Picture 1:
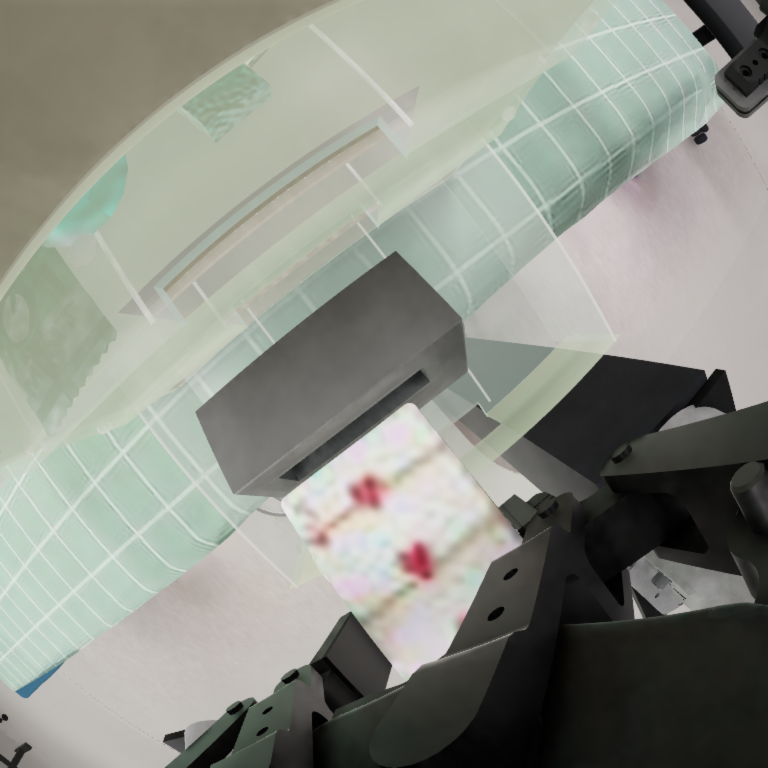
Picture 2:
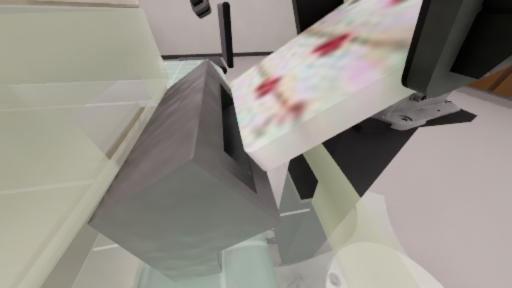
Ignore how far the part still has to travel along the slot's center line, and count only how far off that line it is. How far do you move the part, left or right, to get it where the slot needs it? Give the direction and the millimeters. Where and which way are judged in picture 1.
8 mm right
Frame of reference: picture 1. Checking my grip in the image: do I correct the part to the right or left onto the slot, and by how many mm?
Right, 8 mm
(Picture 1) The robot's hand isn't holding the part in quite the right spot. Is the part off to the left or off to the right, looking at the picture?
It's off to the left.
